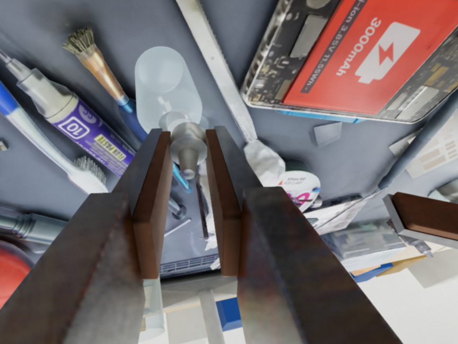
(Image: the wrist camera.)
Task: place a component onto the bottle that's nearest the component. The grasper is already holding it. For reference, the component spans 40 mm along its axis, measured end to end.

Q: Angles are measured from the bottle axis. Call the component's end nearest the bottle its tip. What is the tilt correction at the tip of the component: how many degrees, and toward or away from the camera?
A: 10° toward the camera
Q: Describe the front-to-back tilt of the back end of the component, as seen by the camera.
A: Leaning toward the camera
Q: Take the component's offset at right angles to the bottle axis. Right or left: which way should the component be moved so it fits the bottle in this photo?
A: left
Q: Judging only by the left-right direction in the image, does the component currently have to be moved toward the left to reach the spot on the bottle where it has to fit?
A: Yes
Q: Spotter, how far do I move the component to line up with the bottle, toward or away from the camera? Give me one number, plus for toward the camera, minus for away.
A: +1 mm
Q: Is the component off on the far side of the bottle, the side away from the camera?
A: Yes
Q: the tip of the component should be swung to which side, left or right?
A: left
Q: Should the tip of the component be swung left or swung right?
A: It should be swung left.
